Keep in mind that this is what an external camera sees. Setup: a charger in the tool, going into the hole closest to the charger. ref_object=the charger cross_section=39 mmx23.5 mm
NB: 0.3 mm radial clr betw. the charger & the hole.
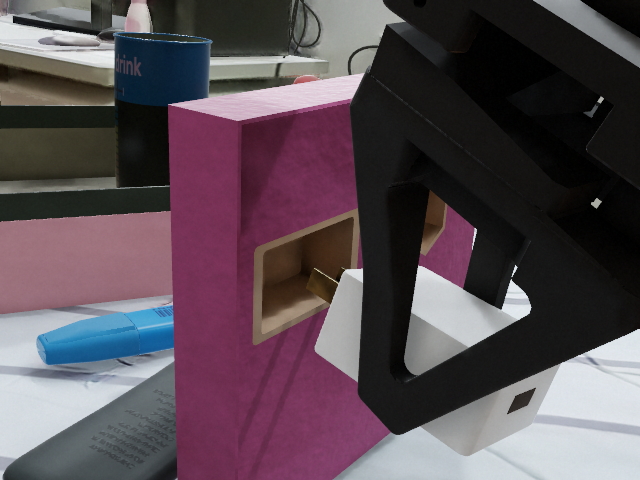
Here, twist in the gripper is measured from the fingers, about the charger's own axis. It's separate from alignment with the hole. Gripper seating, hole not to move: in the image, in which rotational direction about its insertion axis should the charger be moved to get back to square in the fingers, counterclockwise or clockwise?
Counterclockwise

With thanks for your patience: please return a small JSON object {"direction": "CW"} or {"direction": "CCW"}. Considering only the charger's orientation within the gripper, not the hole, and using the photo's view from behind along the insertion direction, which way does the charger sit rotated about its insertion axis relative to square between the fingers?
{"direction": "CW"}

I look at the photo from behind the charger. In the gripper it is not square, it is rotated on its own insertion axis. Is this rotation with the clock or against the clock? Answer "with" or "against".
with

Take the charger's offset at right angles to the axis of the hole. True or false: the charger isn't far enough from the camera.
False

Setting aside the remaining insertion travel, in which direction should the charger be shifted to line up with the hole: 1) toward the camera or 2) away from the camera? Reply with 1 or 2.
1

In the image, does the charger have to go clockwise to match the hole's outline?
No.

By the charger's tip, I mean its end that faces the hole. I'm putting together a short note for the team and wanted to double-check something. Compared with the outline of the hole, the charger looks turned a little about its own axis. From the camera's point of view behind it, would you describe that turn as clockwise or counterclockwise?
Clockwise

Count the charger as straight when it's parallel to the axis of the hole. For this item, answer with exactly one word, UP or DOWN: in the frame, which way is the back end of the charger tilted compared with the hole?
DOWN

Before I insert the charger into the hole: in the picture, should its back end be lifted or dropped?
Lifted

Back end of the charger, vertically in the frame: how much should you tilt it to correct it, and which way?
10°, up
